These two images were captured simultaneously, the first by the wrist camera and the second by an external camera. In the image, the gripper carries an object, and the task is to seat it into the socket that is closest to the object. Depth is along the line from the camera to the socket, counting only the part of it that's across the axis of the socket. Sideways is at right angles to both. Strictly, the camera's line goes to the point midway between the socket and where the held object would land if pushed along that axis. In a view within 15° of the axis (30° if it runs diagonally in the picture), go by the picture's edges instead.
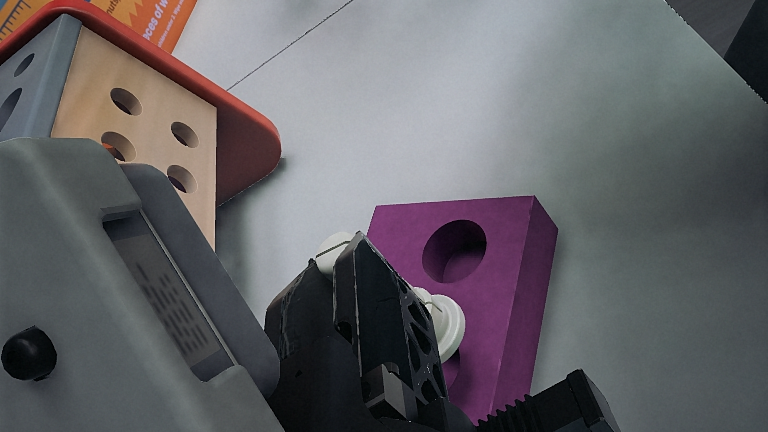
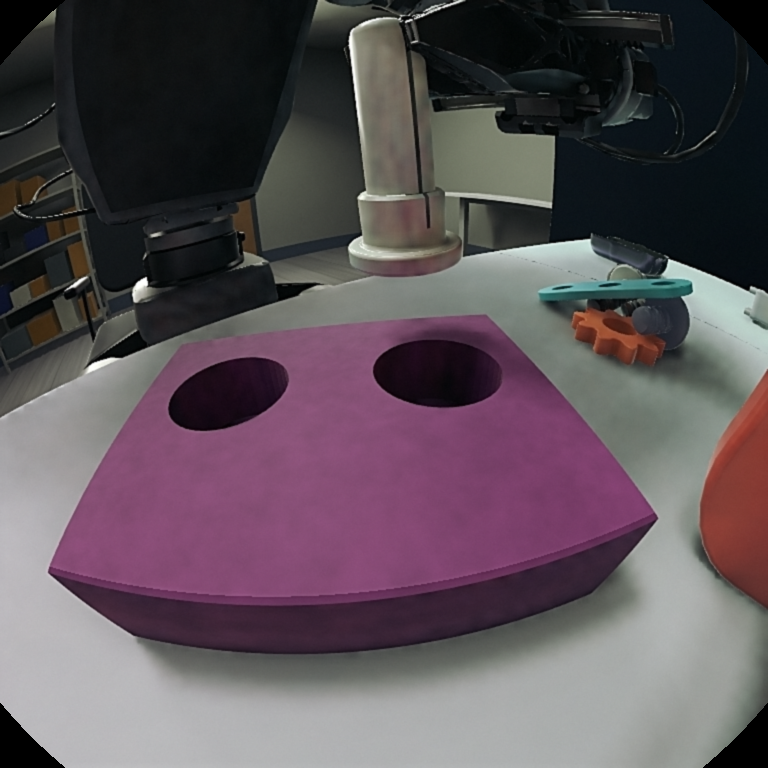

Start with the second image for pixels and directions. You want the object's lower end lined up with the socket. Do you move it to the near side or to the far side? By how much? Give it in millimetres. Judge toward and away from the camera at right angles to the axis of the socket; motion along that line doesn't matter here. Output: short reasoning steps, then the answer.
The second image: leading end at [406, 260], socket at [438, 368]
The first image: leading end at [434, 335], socket at [424, 364]
Let g be the gap along the axis, d the offset away from the second image's camera, and s the offset to the right in the second image
s ≈ -8.2 mm
In the second image it looks 26.2 mm out along the axis: 0.86 g + 0.51 d + 0.03 s = 26.2
In the first image it looks 2.9 mm out along the axis: 0.59 g - 0.8 d - 0.14 s = 2.9
Solving: g = 22.3 mm, d = 14.3 mm
Answer: Near side, 14.3 mm
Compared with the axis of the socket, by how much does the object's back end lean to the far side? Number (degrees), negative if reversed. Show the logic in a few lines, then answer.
If it were straight, the object would be seen about 77° from end-on
It's seen about 71° from end-on
Its back end leans 77 - 71 = 6° to the near side, so its leading end points to the far side
Answer: -6
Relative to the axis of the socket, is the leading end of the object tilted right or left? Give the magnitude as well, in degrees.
Right, 3°
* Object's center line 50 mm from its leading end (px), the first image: [347, 263]
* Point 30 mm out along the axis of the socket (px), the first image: [384, 336]
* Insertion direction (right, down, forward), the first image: [0.53, 0.50, 0.68]
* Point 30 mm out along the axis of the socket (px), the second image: [443, 240]
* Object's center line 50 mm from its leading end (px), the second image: [387, 58]
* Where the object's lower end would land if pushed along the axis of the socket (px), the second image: [406, 340]
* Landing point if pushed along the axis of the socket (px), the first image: [462, 356]
